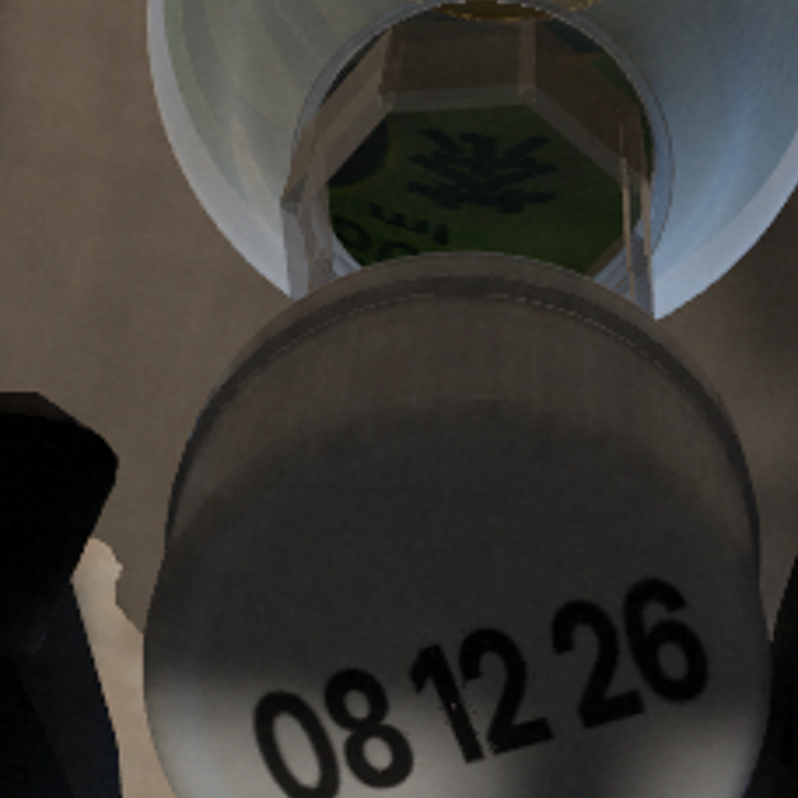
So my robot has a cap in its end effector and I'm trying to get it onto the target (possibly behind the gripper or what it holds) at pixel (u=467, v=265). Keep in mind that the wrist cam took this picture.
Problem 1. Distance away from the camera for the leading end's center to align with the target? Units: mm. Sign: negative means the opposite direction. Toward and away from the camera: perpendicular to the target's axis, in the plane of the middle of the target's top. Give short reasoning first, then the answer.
Leading end at [464, 517], target at [467, 265]
Gap along the axis ≈ 30.5 mm
Pushed straight on, it lands at [476, 308]
Its miss has a component of 41.7 px away from the camera
Scale that way ≈ 13.52 px/mm
Offset = 41.7 / 13.52 = 3.1 mm
So: -3.1
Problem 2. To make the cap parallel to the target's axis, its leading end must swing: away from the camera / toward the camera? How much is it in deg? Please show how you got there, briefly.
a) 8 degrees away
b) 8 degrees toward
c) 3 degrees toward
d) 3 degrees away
Leading end at [464, 517]
20 mm back along its center line: [455, 692]
If it were straight, that would be at [452, 714]
The difference has a component of 21.3 px toward the camera
At about 17.66 px/mm, that's 21.3 / 17.66 = 1.2 mm
Its back end leans asin(1.2 / 20) = 3° that way, so its leading end points away from the camera
So: c
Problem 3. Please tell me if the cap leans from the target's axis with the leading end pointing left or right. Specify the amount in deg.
0 degrees
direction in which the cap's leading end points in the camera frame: [0.05, -0.37, 0.93]
